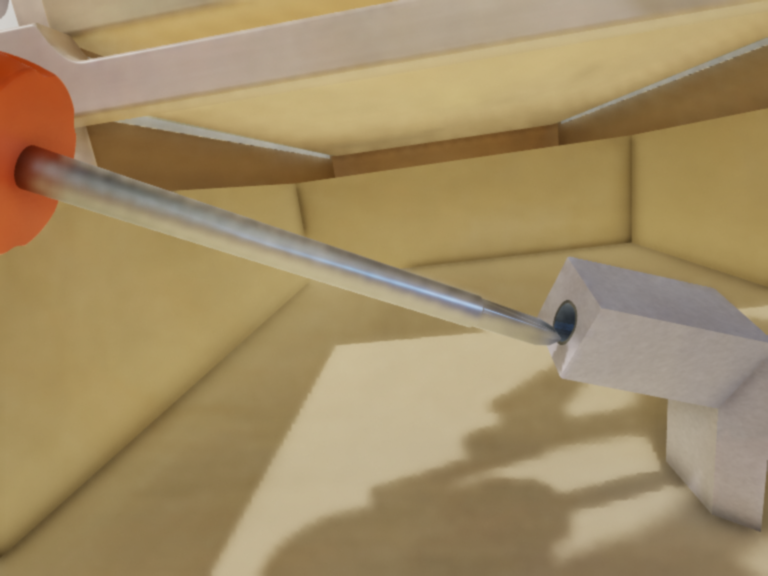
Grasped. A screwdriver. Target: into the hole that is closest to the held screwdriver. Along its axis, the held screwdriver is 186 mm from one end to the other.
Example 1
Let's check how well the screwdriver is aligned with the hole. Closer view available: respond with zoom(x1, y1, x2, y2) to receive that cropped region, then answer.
zoom(440, 270, 620, 450)
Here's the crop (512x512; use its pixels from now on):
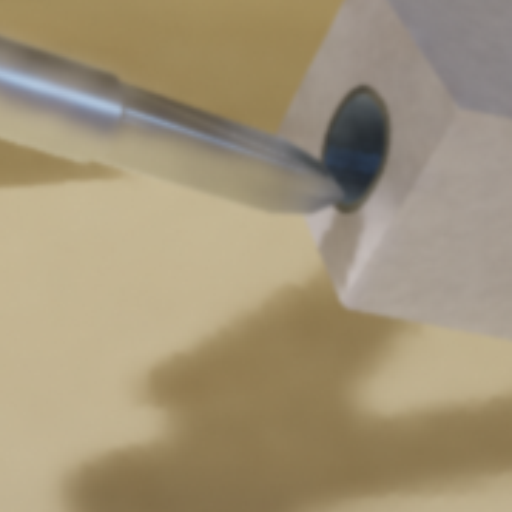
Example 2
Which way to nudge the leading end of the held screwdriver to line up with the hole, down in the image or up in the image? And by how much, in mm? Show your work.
Leading end at [339, 195], hole at [353, 148]
Gap along the axis ≈ 1.3 mm
Pushed straight in, it lands at [355, 198]
Its miss has a component of 48.2 px down in the image
Scale that way ≈ 13.03 px/mm
Offset = 48.2 / 13.03 = 3.7 mm
Answer: Up, 3.7 mm
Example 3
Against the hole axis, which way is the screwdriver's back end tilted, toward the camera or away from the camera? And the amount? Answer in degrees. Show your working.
If it were straight, the screwdriver would be seen about 62° from end-on
It's seen about 50° from end-on
Its back end leans 62 - 50 = 12° toward the camera, so its leading end points away from the camera
Answer: Toward, 12°
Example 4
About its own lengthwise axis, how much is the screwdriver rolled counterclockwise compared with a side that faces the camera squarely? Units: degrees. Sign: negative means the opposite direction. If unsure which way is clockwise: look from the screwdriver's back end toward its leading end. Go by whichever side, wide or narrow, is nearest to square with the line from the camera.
-28
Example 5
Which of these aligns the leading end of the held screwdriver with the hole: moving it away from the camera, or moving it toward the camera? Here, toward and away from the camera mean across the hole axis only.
Away
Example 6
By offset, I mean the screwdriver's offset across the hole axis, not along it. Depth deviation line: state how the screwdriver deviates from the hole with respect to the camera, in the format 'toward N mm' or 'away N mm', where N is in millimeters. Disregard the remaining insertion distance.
toward 1.7 mm
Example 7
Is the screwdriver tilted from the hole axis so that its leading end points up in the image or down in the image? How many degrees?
Down, 6°
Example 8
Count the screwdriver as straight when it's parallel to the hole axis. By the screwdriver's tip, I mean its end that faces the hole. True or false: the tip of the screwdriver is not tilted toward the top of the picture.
True
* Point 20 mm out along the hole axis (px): [106, 98]
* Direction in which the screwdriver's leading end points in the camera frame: [0.91, 0.29, 0.29]
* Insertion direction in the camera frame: [0.98, 0.20, 0.08]
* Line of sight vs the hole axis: 62°
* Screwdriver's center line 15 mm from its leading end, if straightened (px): [150, 157]
